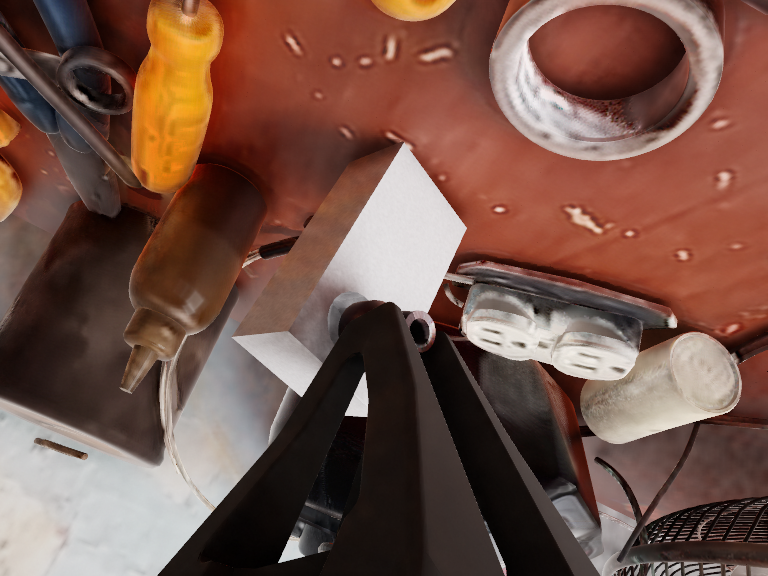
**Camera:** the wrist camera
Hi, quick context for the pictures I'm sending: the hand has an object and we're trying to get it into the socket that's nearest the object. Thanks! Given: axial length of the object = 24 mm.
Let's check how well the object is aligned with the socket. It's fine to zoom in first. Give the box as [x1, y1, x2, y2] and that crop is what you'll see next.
[280, 240, 460, 420]
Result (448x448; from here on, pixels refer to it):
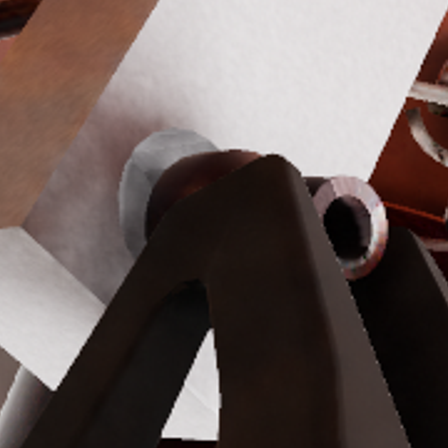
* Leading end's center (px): (200, 227)
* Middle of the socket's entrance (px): (185, 213)
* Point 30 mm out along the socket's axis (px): (402, 191)
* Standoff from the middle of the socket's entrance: 1.7 mm
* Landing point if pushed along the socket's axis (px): (189, 228)
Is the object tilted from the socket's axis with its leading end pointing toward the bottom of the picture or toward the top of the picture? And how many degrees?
4° up
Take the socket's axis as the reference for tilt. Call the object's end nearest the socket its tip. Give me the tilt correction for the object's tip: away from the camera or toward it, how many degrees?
Toward the camera, 7°
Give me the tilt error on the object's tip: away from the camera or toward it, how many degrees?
Away from the camera, 7°
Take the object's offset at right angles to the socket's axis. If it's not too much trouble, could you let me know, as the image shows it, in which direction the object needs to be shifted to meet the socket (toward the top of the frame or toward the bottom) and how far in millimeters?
Toward the top of the frame, 1.7 mm
